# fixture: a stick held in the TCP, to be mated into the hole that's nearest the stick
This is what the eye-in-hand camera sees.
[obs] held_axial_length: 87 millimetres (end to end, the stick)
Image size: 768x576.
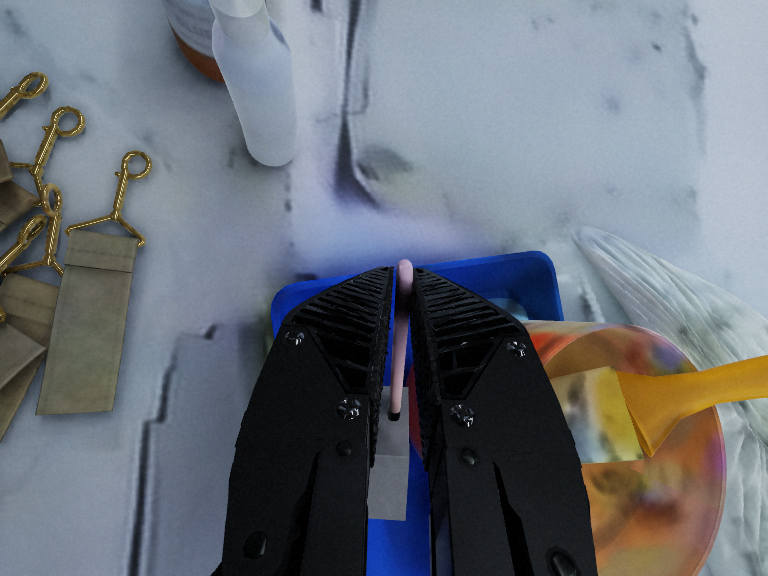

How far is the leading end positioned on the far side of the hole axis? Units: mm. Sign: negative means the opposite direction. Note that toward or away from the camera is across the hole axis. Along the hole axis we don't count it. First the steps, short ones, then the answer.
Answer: Leading end at [394, 404], hole at [393, 411]
Gap along the axis ≈ 3.1 mm
Pushed straight in, it lands at [394, 408]
Its miss has a component of 2.5 px further from the camera
Scale that way ≈ 1.54 px/mm
Offset = 2.5 / 1.54 = 1.6 mm
So: 1.6
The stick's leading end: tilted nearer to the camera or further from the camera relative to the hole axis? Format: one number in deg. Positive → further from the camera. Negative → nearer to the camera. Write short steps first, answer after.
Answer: Leading end at [394, 404]
50 mm back along its center line: [399, 338]
If it were straight, that would be at [397, 323]
The difference has a component of 13.6 px nearer to the camera
At about 1.33 px/mm, that's 13.6 / 1.33 = 10.2 mm
Its tail end leans asin(10.2 / 50) = 12° that way, so its leading end points further from the camera
So: 12
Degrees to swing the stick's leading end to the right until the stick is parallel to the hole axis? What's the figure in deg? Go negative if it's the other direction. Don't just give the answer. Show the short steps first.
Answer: Leading end at [394, 404]
50 mm back along its center line: [399, 338]
If it were straight, that would be at [397, 323]
The difference has a component of 2.9 px to the right
At about 2.32 px/mm, that's 2.9 / 2.32 = 1.2 mm
Its tail end leans asin(1.2 / 50) = 1° that way, so its leading end points to the left
So: 1
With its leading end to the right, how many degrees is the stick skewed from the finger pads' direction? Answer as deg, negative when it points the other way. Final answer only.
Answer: 0
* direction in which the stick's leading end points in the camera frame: [-0.02, 0.78, 0.63]
